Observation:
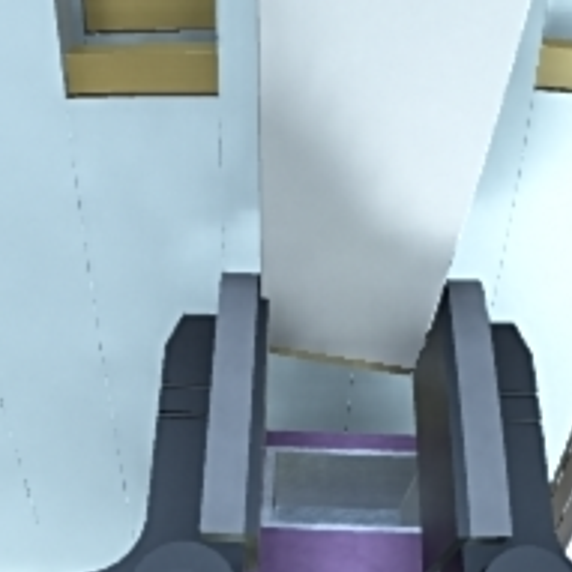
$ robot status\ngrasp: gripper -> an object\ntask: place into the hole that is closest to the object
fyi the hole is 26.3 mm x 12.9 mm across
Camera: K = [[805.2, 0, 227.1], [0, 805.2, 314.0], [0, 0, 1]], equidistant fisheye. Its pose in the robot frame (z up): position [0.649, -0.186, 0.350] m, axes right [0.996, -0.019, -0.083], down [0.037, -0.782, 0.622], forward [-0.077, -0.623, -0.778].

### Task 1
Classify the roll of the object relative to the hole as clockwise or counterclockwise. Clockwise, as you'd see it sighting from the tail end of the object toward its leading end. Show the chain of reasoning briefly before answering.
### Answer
Across its leading end, its midline runs from [266, 339] to [411, 363]
Matched to the hole, that would run from [265, 348] to [411, 354]
So it's rolled about 8° clockwise
Answer: Clockwise

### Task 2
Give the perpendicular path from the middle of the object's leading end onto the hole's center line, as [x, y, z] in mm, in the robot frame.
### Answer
[3.9, -5.1, 13.7]

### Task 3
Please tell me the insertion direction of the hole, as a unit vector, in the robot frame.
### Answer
[0.00, -0.94, -0.35]

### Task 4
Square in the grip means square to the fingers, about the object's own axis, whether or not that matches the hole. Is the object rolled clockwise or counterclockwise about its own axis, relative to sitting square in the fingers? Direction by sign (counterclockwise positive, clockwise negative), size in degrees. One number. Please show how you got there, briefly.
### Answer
Across its leading end, its midline runs from [266, 339] to [411, 363]
Square in the fingers, that would run from [265, 349] to [411, 353]
So it's rolled about 9° clockwise
Answer: -9

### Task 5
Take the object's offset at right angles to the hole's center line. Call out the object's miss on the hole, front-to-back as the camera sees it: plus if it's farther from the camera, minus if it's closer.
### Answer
+13.6 mm

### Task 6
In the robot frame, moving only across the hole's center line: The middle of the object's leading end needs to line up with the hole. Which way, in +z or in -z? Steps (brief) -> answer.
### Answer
Move right ≈ 6.5 mm, along [0.98, -0.06, 0.17]
Move away from the camera ≈ -13.6 mm, along [0.19, 0.34, -0.92]
z: 6.5 × 0.17 + -13.6 × -0.92 = 13.6 mm
Answer: +z

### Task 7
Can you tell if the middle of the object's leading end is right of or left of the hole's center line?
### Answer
Left

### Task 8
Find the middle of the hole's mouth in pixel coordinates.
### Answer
[350, 489]

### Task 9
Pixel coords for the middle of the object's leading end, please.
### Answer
[338, 351]

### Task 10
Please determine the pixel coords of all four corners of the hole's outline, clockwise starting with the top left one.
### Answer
[275, 451], [426, 456], [427, 527], [271, 522]

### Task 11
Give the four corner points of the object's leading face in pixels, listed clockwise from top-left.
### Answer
[269, 326], [412, 349], [409, 377], [263, 353]

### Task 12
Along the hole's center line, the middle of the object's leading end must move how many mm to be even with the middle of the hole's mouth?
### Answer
21.9 mm

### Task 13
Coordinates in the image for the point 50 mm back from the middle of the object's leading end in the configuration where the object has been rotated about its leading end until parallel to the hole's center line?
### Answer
[371, 116]

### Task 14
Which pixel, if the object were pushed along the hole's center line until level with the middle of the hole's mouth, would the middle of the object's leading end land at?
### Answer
[329, 410]
